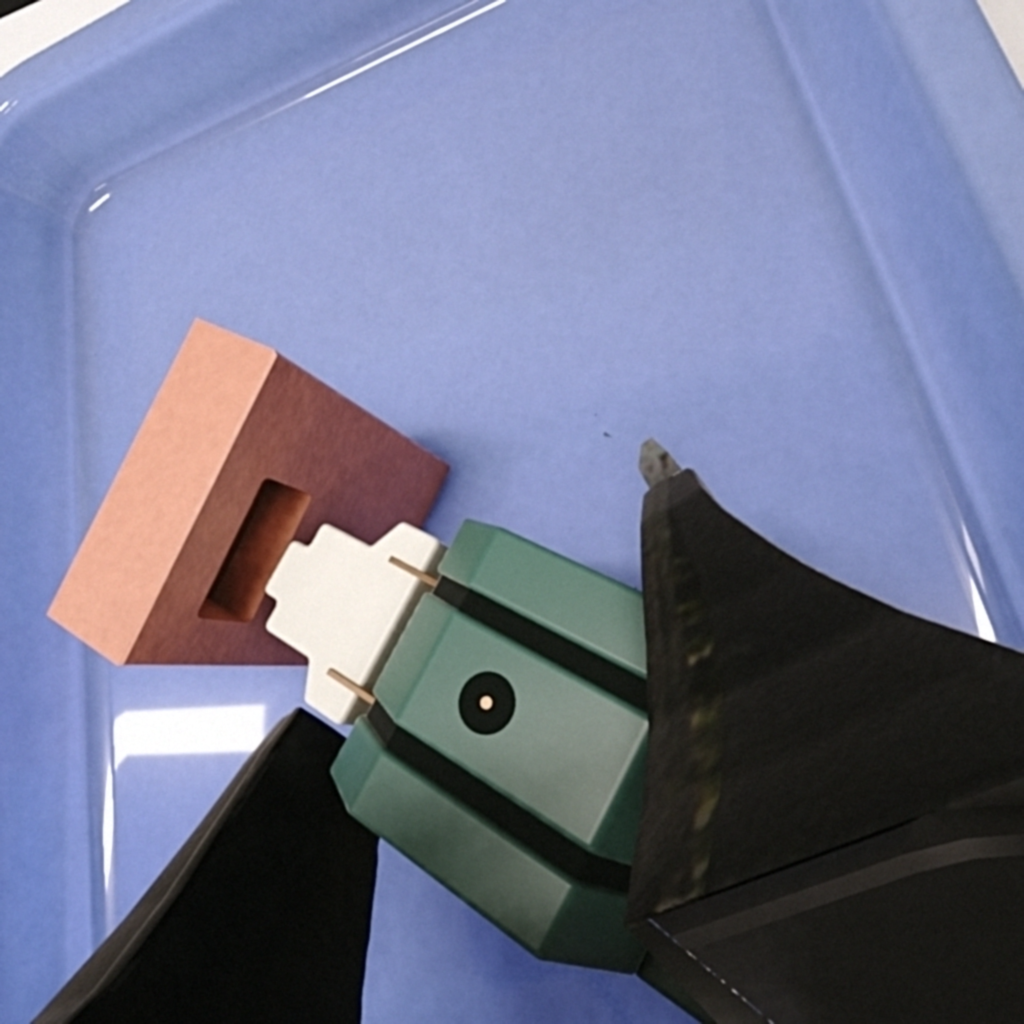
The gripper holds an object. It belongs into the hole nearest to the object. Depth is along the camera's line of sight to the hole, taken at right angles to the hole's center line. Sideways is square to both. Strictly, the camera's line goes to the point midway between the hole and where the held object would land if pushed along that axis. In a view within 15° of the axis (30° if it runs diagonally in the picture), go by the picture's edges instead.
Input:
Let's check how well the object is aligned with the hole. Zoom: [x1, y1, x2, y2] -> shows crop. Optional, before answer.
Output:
[120, 250, 640, 770]
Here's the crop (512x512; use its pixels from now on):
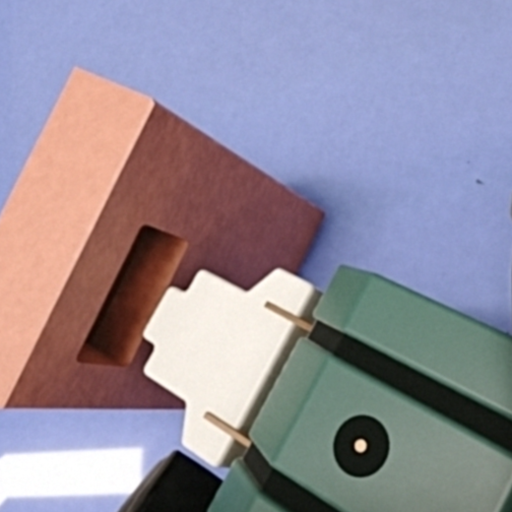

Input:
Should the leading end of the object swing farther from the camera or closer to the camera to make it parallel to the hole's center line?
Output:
Closer

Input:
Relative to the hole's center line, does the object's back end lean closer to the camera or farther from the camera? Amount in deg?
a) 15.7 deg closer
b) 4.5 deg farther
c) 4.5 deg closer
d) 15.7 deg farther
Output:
c

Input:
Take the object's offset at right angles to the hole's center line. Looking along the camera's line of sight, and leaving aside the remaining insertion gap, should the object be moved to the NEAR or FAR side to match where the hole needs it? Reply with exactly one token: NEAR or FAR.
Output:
NEAR

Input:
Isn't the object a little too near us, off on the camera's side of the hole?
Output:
No

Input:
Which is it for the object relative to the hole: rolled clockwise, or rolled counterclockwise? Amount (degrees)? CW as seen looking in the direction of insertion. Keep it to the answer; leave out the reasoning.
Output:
Clockwise, 5.1 deg

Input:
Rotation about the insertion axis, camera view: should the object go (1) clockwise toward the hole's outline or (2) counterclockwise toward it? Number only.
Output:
2

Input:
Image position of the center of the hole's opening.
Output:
(135, 298)

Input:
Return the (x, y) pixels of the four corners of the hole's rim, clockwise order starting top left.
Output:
(142, 223), (189, 241), (128, 367), (74, 362)

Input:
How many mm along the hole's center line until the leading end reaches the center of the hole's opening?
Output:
6.1 mm

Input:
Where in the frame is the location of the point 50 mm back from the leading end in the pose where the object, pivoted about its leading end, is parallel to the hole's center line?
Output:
(410, 450)

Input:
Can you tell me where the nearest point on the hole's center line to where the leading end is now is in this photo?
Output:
(160, 312)

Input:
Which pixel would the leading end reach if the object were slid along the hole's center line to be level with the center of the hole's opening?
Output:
(143, 301)
